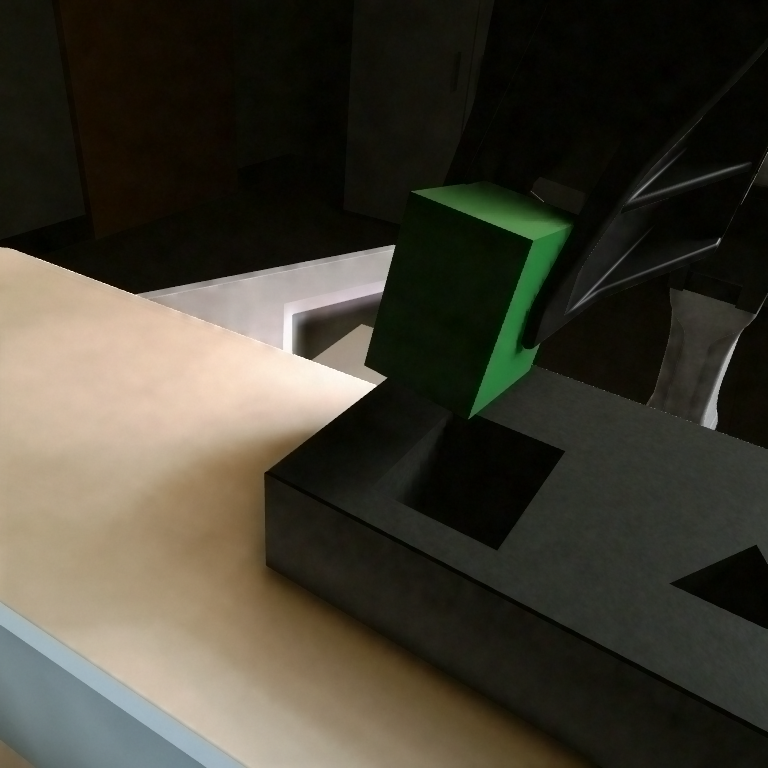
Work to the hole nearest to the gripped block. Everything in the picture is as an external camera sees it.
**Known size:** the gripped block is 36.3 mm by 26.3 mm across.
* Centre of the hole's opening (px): (473, 468)
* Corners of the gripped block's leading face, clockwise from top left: (363, 365), (439, 327), (529, 370), (467, 420)
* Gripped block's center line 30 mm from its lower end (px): (492, 246)
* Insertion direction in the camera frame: [-0.08, 0.84, 0.54]
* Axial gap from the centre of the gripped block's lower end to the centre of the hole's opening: 17.0 mm
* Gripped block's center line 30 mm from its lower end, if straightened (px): (471, 246)
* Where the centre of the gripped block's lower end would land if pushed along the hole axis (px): (442, 426)

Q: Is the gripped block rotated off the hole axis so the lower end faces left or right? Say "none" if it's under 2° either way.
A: Left

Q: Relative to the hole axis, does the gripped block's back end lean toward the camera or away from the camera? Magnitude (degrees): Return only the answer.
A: Away, 5°

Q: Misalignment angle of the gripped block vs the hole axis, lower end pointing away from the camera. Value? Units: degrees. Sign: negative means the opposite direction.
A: -5

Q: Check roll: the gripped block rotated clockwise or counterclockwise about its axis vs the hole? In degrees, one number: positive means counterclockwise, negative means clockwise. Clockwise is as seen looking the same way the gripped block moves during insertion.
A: -1

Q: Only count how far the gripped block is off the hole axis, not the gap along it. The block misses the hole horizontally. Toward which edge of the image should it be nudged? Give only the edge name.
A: right

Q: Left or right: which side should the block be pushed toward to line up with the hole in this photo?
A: right

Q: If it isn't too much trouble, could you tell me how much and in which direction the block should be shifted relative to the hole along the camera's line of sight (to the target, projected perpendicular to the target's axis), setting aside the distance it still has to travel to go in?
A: 14.0 mm toward the camera

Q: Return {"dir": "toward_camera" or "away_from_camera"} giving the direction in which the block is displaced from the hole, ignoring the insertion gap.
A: {"dir": "away_from_camera"}
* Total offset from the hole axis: 16.6 mm
